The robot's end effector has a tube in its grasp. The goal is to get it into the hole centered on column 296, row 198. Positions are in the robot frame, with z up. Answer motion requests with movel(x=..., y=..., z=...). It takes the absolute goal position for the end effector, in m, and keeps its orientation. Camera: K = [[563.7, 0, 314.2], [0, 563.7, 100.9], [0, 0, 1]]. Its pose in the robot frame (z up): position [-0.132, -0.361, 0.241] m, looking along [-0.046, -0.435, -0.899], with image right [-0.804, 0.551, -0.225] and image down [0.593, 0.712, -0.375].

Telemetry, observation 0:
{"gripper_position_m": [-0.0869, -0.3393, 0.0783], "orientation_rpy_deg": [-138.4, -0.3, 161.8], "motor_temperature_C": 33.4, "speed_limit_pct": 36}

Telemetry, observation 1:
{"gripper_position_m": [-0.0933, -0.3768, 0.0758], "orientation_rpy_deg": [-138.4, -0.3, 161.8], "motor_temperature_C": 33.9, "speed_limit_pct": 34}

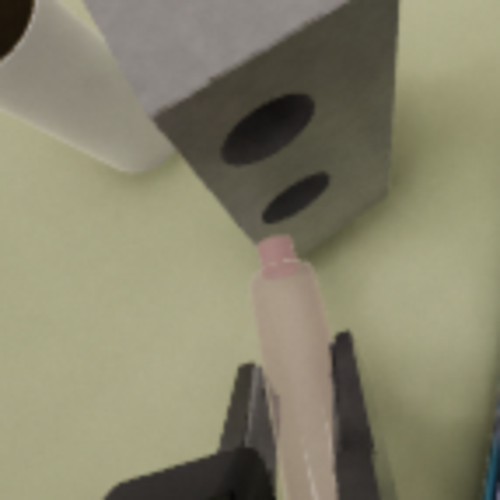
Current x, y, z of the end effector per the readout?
[-0.0933, -0.3768, 0.0758]
